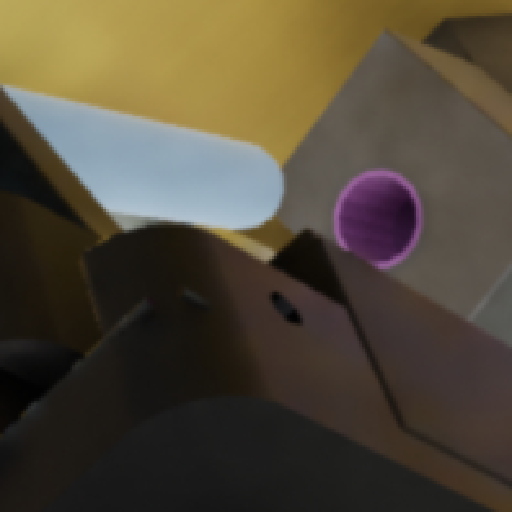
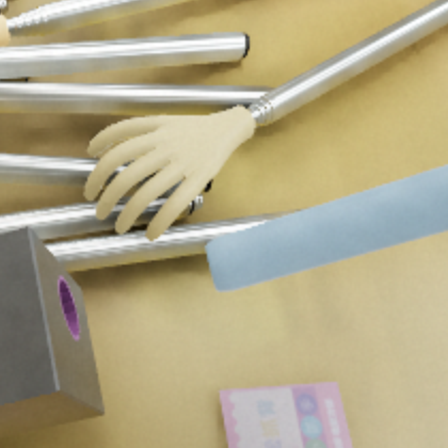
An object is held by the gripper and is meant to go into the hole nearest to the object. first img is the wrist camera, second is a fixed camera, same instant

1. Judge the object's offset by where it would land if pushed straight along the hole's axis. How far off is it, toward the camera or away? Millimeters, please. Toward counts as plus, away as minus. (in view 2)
-2.5 mm
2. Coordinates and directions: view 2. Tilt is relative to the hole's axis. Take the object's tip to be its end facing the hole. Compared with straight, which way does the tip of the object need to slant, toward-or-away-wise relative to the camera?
Toward the camera
